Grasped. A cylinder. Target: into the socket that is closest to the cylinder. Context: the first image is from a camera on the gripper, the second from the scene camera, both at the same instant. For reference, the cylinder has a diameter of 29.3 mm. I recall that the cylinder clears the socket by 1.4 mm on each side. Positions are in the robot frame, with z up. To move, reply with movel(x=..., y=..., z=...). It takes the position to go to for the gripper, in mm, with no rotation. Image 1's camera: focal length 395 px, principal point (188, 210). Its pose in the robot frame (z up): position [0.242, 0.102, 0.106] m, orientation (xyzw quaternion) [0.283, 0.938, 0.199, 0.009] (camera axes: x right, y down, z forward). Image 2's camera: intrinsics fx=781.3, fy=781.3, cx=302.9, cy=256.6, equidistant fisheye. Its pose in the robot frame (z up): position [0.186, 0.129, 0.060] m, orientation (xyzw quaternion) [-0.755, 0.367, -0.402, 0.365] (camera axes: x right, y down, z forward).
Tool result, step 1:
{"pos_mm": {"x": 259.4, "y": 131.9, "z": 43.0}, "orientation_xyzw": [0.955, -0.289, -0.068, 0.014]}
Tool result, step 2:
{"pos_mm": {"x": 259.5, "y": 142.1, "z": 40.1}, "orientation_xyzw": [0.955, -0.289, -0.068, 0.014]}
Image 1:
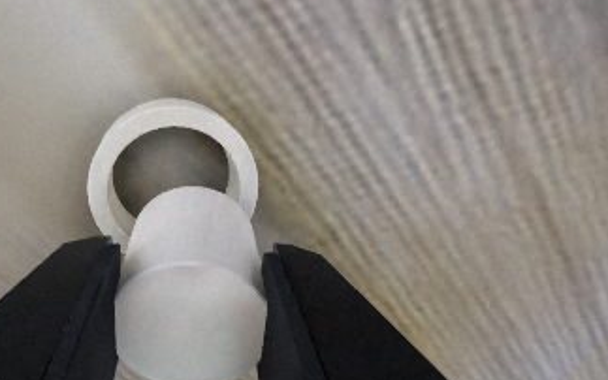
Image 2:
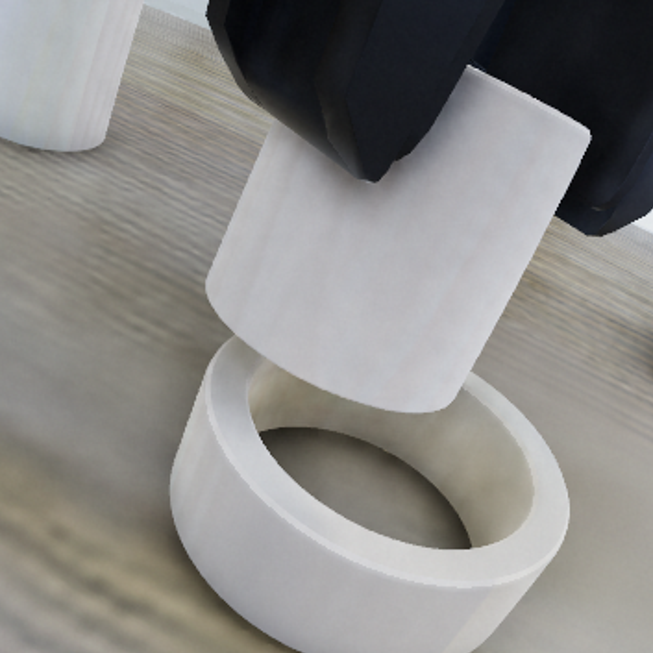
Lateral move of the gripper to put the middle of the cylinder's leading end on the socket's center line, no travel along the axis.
movel(x=257.1, y=131.0, z=40.1)
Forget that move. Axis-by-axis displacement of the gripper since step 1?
{"x": 0.1, "y": 10.2, "z": -2.9}
